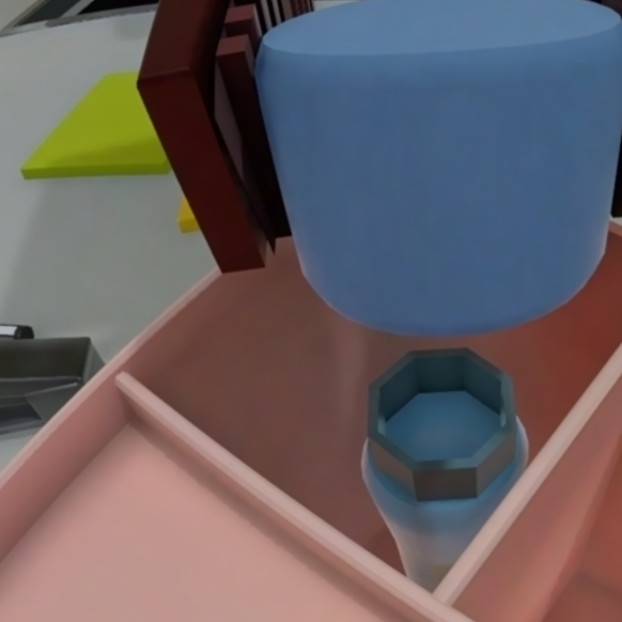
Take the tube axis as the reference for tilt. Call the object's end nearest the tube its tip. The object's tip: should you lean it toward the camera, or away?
away
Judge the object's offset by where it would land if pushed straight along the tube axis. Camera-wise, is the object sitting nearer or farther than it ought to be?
nearer
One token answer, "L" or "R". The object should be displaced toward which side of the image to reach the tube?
L
